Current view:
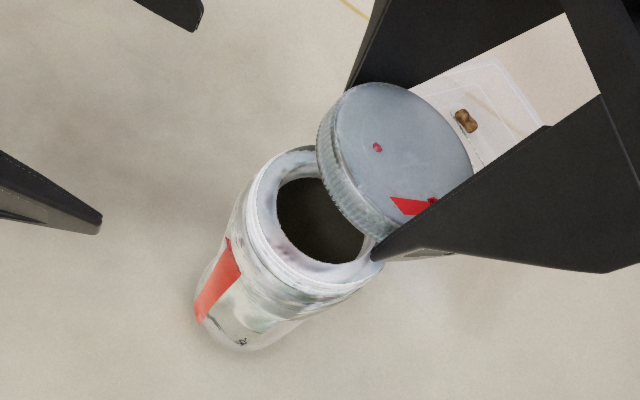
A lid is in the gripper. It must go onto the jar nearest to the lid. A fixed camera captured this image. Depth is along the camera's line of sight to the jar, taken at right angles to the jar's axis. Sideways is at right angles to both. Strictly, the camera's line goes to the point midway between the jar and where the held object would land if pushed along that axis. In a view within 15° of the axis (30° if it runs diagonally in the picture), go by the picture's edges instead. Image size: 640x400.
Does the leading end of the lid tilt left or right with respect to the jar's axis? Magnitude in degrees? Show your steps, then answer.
Leading end at (389, 170)
10 mm back along its center line: (409, 155)
If it were straight, that would be at (406, 154)
The difference has a component of 2.9 px right
At about 3.45 px/mm, that's 2.9 / 3.45 = 0.8 mm
Its rear end leans asin(0.8 / 10) = 5° that way, so its leading end points left
Answer: 5° left
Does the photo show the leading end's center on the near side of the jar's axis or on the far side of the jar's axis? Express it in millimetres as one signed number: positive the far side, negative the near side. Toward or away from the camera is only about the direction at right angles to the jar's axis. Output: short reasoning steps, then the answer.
Leading end at (389, 170), jar at (330, 210)
Gap along the axis ≈ 4.9 mm
Pushed straight on, it lands at (381, 178)
Its miss has a component of 59.1 px to the far side
Scale that way ≈ 2.63 px/mm
Offset = 59.1 / 2.63 = 22.5 mm
Answer: +22.5
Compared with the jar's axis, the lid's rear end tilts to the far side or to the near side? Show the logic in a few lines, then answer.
Leading end at (389, 170)
10 mm back along its center line: (409, 155)
If it were straight, that would be at (406, 154)
The difference has a component of 2.4 px to the far side
At about 2.48 px/mm, that's 2.4 / 2.48 = 1.0 mm
Its rear end leans asin(1.0 / 10) = 6° that way, so its leading end points to the near side
Answer: far side
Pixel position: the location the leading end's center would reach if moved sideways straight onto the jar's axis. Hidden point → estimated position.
(336, 203)
